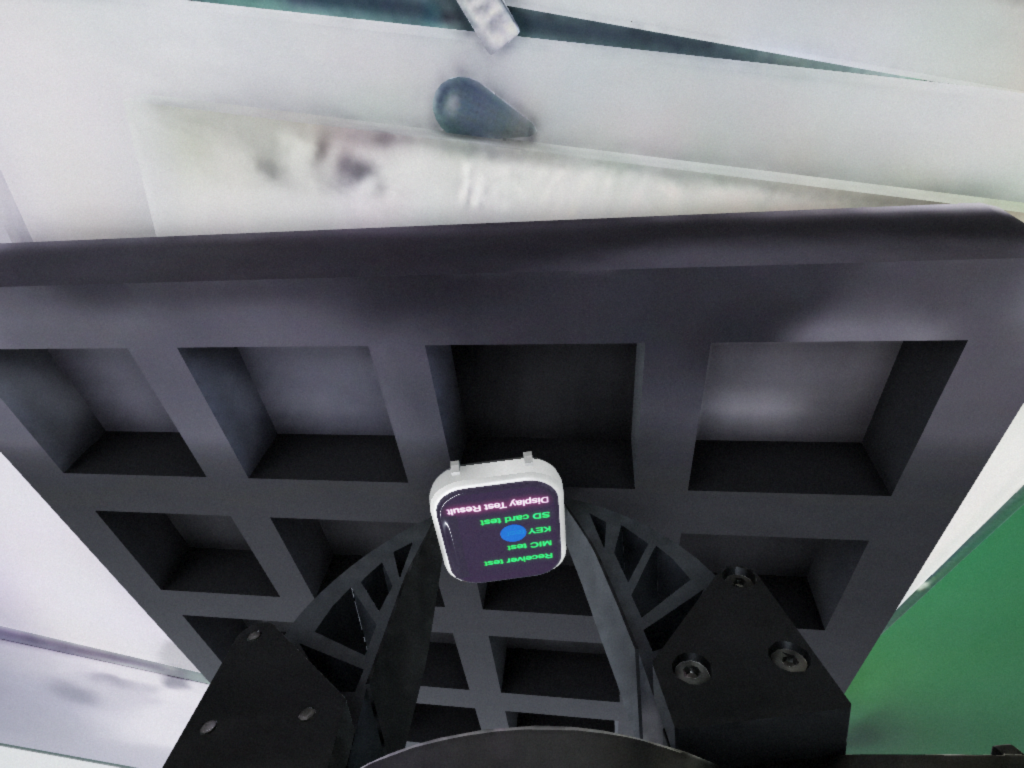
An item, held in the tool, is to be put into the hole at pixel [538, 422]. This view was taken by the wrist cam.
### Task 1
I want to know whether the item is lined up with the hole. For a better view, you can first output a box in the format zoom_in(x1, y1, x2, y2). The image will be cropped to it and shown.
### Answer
zoom_in(300, 220, 840, 760)
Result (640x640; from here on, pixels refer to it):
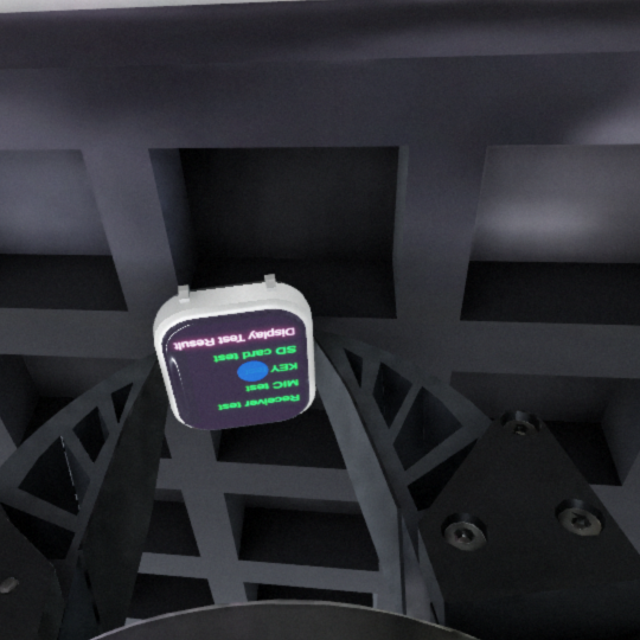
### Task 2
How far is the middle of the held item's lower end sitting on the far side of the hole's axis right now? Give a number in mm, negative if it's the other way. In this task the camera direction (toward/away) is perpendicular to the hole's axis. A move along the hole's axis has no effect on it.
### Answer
27.3
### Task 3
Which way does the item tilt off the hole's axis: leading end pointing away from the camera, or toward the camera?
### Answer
Away
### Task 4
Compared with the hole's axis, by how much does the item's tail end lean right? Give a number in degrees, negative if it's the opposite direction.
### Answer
12
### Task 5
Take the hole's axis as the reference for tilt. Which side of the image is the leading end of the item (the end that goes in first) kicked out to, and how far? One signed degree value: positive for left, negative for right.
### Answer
12°
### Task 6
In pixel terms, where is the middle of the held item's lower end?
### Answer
[236, 338]
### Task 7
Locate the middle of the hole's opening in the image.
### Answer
[282, 240]
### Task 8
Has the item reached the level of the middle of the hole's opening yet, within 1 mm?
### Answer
No
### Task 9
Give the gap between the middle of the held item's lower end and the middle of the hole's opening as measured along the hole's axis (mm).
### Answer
9.1
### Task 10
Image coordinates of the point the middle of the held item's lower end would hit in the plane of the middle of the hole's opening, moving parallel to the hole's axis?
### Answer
[240, 311]
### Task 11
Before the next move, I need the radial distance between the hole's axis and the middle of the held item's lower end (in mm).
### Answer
28.3
